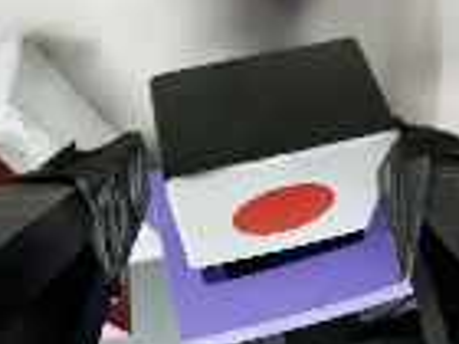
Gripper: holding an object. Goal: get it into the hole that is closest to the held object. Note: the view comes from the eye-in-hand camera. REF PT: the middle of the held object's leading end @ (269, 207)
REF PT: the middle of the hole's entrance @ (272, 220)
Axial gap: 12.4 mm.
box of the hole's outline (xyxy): [186, 152, 366, 286]
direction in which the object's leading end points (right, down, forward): [0.07, 0.65, 0.76]
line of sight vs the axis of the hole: 17°
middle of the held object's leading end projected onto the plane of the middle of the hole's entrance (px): (281, 220)
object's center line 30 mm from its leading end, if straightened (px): (231, 165)
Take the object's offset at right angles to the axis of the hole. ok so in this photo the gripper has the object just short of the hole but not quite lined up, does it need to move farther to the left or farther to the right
farther to the left
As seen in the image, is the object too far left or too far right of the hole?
Too far right
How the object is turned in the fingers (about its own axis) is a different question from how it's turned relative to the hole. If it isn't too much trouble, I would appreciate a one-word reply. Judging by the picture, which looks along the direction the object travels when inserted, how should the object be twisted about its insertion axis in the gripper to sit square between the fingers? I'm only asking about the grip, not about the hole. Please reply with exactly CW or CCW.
CW
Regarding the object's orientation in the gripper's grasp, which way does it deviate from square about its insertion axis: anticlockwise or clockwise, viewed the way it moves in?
Anticlockwise
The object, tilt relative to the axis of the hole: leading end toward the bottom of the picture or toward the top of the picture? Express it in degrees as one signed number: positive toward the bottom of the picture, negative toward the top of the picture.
13
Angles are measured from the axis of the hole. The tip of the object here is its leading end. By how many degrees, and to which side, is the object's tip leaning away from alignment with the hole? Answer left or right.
11 degrees, left
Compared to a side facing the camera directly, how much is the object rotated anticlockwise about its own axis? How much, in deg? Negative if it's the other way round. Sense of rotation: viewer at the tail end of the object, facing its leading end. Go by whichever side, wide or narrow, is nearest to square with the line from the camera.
12
